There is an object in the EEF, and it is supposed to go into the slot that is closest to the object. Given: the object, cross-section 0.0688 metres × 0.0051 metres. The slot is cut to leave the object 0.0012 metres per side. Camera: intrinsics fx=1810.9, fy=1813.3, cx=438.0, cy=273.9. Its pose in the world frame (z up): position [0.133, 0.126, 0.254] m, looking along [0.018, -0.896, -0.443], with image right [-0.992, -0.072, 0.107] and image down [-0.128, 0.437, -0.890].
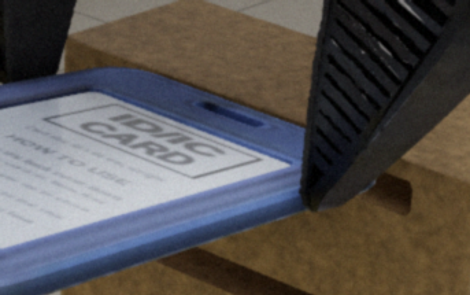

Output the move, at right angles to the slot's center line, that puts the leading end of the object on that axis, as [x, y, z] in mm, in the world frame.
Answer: [0.4, -0.2, -7.4]
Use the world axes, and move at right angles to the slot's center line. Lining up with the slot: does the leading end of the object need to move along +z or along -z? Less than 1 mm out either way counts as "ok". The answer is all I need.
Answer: -z
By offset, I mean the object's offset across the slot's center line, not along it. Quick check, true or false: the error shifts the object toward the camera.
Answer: True
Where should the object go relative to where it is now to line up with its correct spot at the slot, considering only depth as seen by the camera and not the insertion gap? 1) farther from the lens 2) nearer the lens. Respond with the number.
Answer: 1
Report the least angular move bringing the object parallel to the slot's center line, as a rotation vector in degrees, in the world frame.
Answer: [-6, 3, 0]
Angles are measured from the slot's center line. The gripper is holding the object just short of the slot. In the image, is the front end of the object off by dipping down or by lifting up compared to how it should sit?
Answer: down
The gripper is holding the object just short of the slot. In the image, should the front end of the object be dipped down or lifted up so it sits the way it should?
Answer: up
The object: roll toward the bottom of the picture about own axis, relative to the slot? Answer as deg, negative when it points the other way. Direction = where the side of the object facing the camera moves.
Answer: 0
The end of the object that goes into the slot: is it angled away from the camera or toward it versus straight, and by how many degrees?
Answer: Away from the camera, 4°
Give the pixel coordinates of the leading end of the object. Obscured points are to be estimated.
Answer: (252, 120)
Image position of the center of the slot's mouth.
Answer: (266, 146)
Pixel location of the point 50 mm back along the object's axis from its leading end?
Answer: (79, 162)
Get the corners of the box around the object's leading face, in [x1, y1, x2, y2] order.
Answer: [136, 66, 379, 178]
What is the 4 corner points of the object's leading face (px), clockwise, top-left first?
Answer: (138, 66), (379, 154), (375, 178), (136, 89)
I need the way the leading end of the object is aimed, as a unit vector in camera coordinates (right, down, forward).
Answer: [0.52, -0.22, 0.82]
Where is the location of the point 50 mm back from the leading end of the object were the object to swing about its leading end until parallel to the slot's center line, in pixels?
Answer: (76, 192)
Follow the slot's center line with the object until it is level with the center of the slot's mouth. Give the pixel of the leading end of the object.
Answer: (270, 113)
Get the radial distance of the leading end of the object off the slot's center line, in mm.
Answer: 7 mm
